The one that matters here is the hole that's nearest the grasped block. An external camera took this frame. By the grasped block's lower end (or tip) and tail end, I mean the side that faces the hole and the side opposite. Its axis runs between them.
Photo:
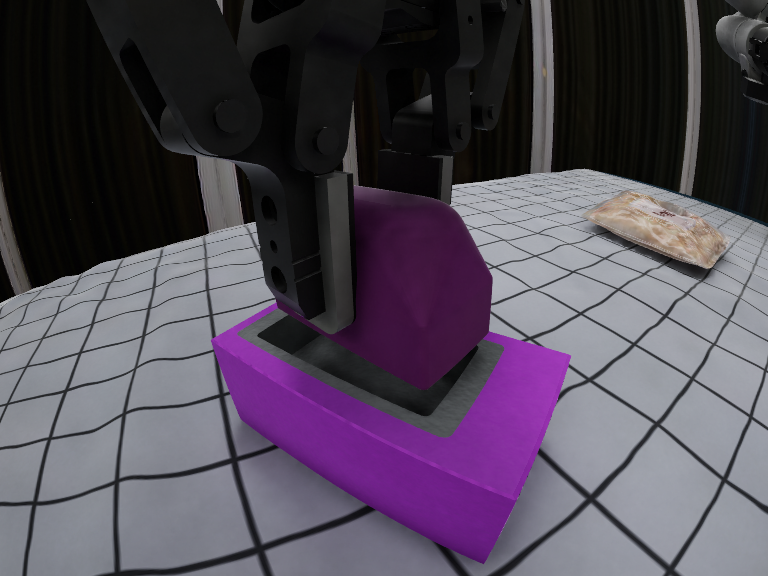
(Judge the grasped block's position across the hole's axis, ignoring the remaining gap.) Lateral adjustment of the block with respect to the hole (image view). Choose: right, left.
Left
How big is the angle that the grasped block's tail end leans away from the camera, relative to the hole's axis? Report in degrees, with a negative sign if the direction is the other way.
1
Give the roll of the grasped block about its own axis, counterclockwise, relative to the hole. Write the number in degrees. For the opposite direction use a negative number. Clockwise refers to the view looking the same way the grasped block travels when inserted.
-8
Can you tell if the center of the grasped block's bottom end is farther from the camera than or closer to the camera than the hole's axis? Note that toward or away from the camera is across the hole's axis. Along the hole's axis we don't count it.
Farther
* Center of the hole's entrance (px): [361, 342]
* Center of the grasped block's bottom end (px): [373, 320]
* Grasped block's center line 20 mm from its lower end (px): [369, 257]
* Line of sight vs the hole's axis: 55°
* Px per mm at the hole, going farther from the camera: 1.9
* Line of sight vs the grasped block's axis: 59°
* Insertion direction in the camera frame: [0.04, 0.89, 0.45]
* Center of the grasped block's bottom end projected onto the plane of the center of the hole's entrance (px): [375, 338]
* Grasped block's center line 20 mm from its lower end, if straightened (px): [369, 257]
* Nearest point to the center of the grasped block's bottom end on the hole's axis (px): [359, 323]
